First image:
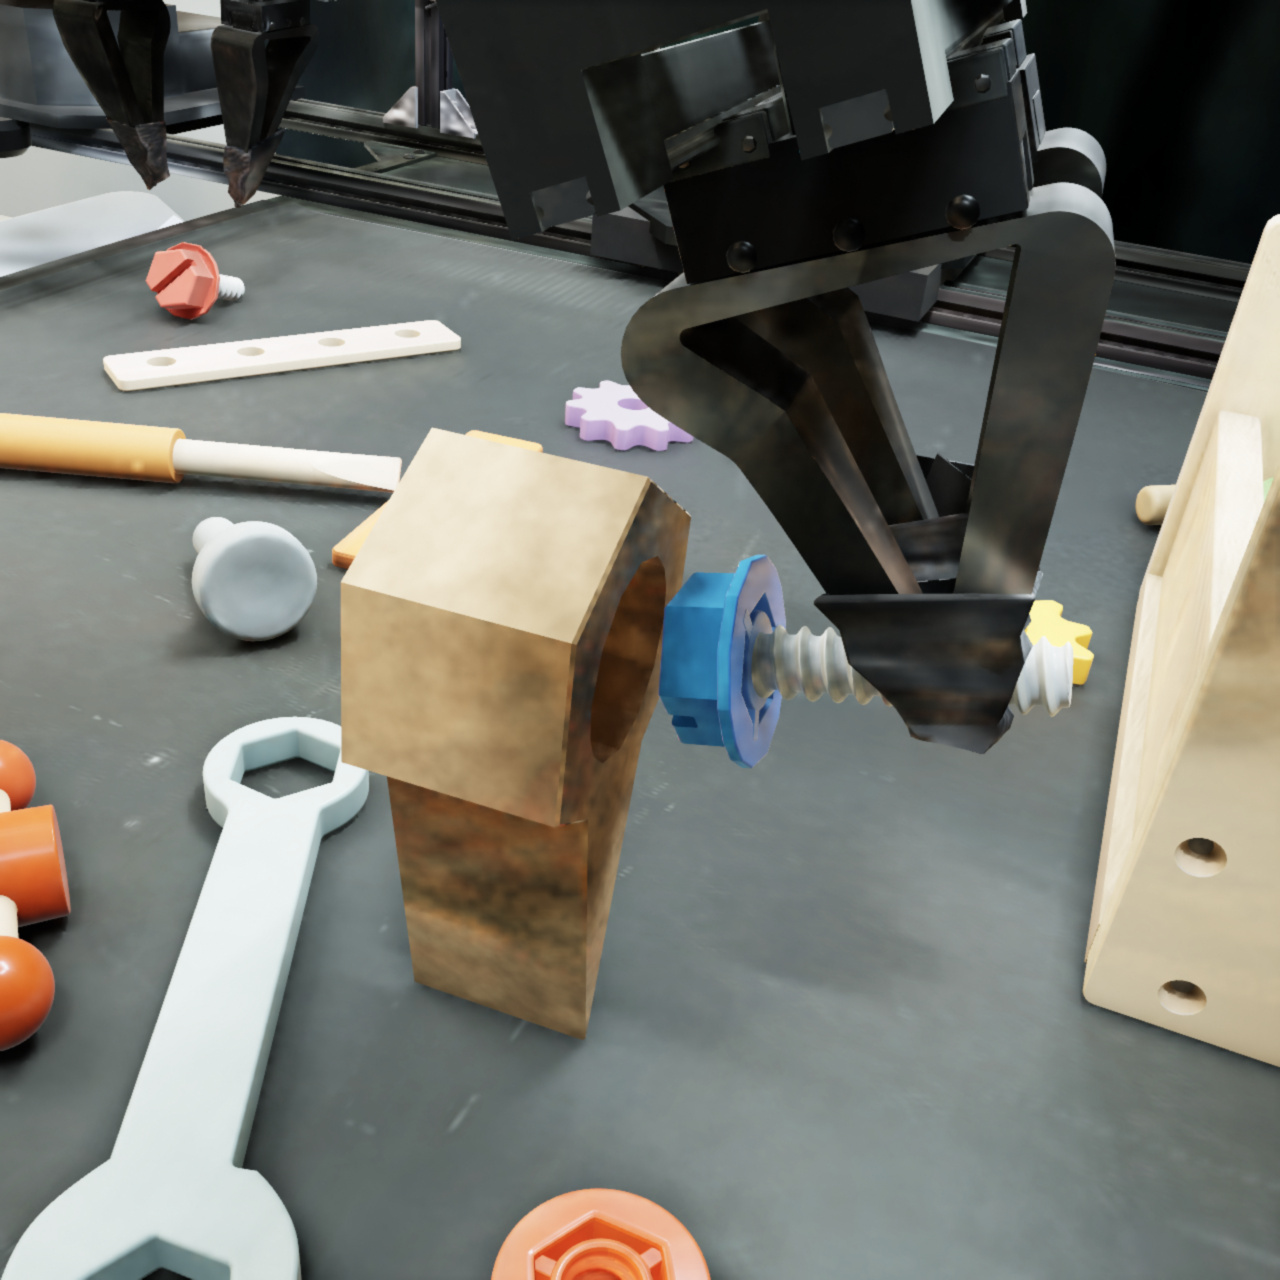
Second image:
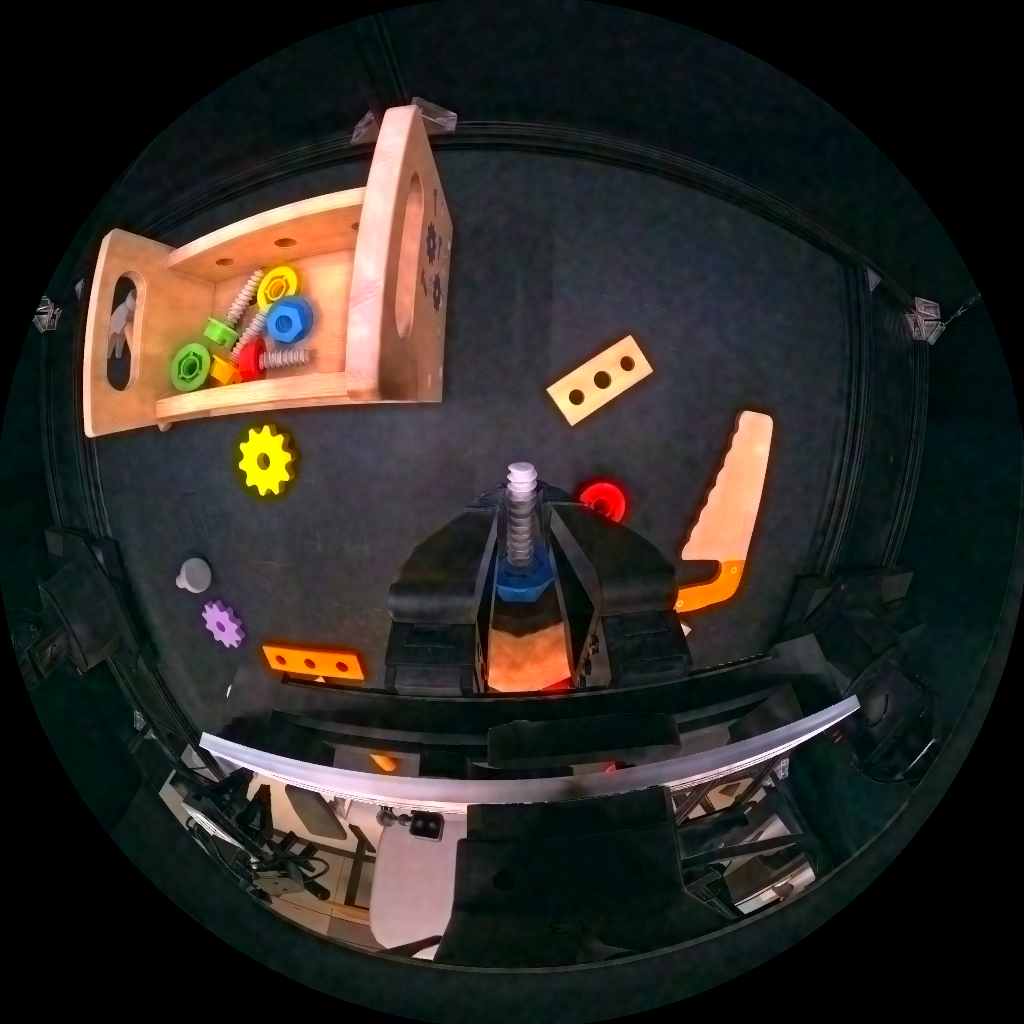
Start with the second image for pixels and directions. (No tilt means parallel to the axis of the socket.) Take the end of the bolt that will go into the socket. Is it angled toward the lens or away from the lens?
Away from the lens
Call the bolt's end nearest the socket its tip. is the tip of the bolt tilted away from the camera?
yes
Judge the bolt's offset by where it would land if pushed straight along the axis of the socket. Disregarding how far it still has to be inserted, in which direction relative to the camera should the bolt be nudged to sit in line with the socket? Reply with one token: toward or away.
away
